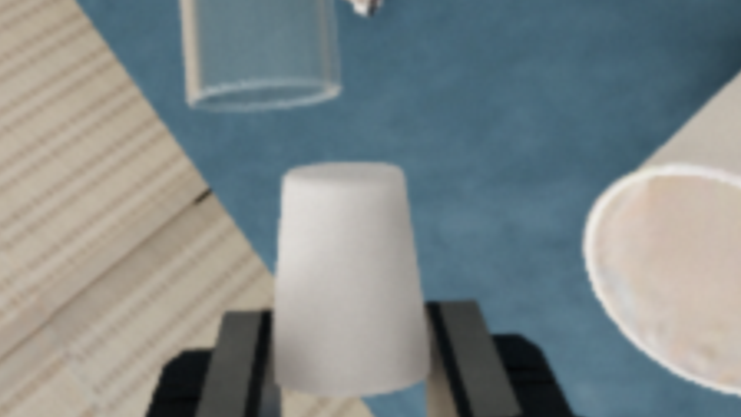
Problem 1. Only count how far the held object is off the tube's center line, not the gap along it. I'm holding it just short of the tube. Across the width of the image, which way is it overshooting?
To the right.

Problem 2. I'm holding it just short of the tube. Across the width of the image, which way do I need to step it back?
To the left.

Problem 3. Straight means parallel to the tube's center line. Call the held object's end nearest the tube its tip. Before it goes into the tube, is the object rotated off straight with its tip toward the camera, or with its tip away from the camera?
It's rotated with its tip toward the camera.

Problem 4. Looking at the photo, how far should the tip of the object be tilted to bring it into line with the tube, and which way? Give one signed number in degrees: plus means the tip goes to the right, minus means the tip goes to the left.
-2.6°

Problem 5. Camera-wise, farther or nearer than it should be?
Nearer

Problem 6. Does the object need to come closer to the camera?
No.
